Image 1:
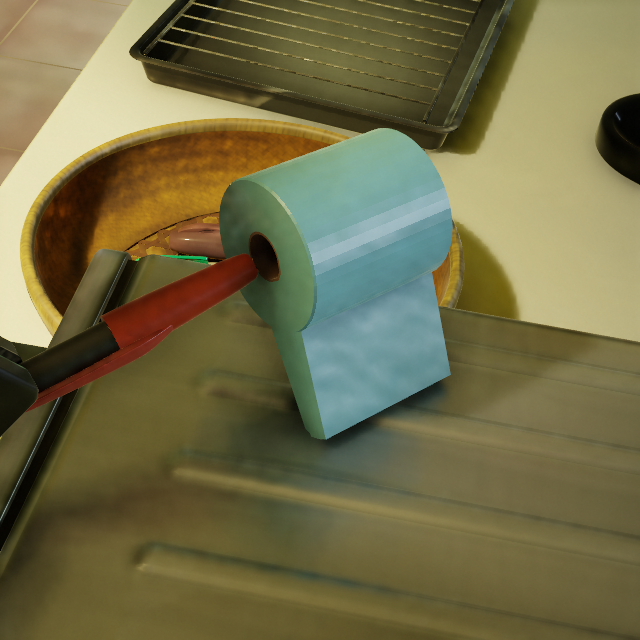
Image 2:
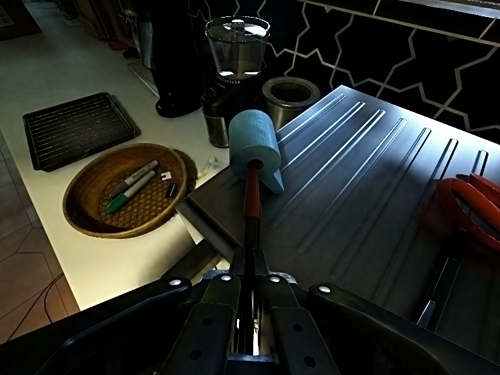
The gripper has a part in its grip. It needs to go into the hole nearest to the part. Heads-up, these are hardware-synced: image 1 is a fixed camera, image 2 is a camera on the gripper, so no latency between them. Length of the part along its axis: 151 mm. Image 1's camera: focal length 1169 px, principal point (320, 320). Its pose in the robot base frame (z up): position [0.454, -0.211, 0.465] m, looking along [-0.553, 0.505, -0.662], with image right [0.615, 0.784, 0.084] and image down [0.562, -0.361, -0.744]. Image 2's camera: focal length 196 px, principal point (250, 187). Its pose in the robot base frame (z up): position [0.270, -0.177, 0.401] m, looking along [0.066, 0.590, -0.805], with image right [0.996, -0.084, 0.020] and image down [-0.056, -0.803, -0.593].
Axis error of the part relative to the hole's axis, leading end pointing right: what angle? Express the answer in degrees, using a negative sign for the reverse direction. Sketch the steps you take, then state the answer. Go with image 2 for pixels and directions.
Leading end at (253, 169)
50 mm back along its center line: (250, 237)
If it were straight, that would be at (260, 231)
The difference has a component of 11.5 px left
At about 1.58 px/mm, that's 11.5 / 1.58 = 7.3 mm
Its back end leans asin(7.3 / 50) = 8° that way, so its leading end points right
Answer: +8

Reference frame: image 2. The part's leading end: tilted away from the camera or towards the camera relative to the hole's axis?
towards
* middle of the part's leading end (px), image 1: (251, 264)
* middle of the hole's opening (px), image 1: (264, 257)
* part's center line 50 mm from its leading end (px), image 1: (60, 363)
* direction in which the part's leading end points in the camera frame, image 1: [0.85, -0.46, 0.26]
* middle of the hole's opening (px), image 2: (255, 165)
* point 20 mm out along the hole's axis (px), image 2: (258, 186)
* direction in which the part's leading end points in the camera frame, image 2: [0.05, -0.92, 0.38]
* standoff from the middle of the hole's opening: 2.3 mm
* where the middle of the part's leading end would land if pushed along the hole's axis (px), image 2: (253, 167)
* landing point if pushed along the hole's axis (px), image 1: (259, 261)

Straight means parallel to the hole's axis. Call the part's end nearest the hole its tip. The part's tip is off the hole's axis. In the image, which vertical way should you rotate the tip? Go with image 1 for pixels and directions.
Down

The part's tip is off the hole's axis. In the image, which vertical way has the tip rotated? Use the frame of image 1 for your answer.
Up
